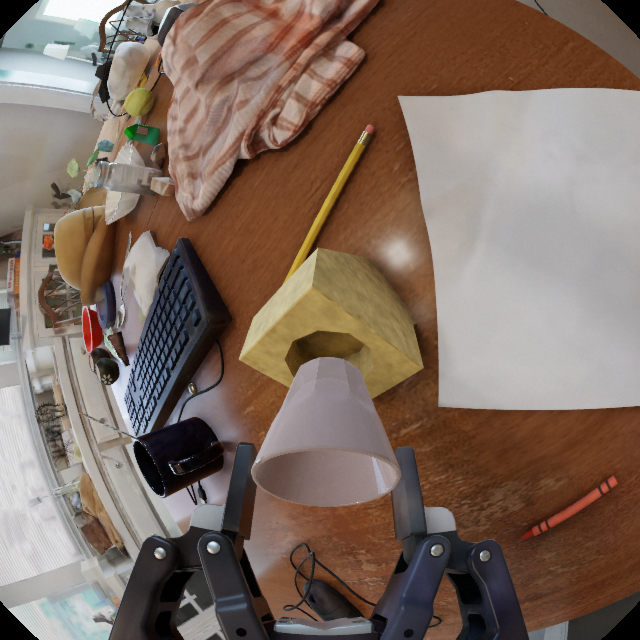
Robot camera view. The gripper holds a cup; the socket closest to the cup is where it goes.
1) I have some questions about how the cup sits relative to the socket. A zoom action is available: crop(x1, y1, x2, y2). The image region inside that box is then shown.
crop(230, 310, 520, 600)
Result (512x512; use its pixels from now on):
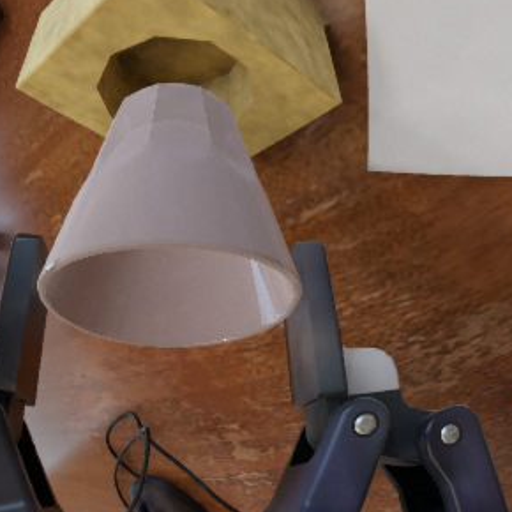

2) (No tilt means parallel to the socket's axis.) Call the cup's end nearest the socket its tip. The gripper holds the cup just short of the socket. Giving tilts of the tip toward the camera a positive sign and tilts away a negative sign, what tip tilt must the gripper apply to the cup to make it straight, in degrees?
+5.4°

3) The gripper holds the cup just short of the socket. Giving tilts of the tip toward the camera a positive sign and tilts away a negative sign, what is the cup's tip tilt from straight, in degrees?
-5.4°

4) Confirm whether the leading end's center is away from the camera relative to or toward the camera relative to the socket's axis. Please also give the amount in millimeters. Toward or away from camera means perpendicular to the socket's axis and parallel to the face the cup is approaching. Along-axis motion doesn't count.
away, 2.0 mm

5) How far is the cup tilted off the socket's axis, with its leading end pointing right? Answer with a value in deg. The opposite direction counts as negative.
-1.4

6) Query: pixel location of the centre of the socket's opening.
[175, 94]

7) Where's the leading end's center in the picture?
[173, 125]

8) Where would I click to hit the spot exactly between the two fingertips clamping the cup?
[170, 241]

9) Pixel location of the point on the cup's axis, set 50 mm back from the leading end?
[170, 279]

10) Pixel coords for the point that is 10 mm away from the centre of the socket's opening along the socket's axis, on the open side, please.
[173, 119]

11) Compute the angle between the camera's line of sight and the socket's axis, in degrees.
48.5 degrees

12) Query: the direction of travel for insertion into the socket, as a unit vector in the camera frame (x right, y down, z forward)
[0.06, -0.64, 0.76]

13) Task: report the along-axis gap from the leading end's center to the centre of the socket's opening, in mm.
10.4 mm

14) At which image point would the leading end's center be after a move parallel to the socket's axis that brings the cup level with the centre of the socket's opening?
[175, 98]

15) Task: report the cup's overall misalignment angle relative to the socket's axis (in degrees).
5.6 degrees
